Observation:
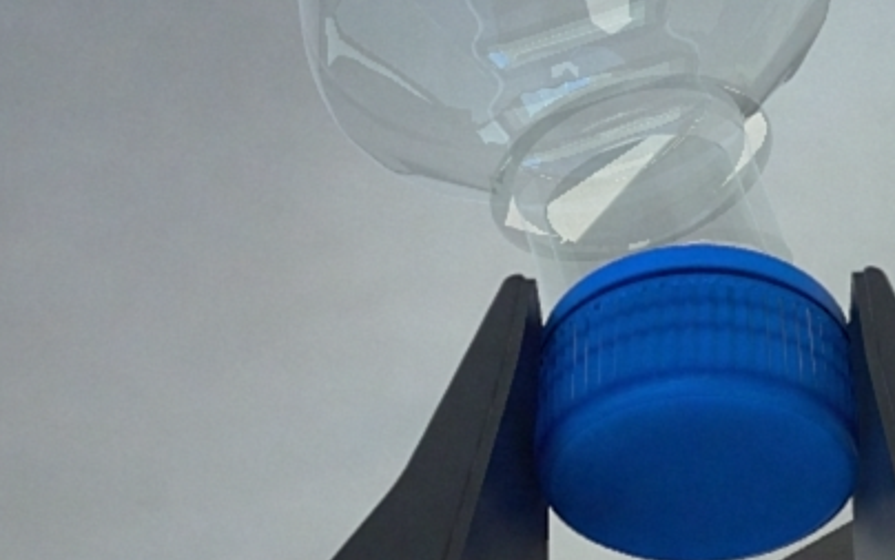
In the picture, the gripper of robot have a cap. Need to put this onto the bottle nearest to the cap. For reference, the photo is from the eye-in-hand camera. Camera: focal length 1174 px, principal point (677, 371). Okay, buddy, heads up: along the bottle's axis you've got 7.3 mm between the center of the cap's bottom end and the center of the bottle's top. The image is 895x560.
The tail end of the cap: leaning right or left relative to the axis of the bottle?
Left
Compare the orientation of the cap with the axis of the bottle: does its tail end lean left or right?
Left
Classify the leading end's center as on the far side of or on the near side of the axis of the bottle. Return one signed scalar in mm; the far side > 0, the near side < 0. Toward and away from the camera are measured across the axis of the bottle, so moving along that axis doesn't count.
-1.8
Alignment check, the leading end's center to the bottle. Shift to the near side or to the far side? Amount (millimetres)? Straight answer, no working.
Far side, 1.8 mm
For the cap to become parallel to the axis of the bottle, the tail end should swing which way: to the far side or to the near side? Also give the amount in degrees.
Far side, 18 deg
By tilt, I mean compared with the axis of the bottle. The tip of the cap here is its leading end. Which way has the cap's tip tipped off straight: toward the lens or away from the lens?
Away from the lens, by 18°.
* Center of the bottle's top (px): (676, 302)
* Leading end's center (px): (695, 354)
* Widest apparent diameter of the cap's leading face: 312 px
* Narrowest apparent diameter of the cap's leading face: 202 px
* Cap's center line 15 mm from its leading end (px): (699, 474)
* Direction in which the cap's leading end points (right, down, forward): [-0.02, -0.77, 0.64]
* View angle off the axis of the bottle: 64 deg
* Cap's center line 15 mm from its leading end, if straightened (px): (740, 486)
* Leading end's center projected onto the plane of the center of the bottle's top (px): (674, 294)
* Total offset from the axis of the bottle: 1.9 mm
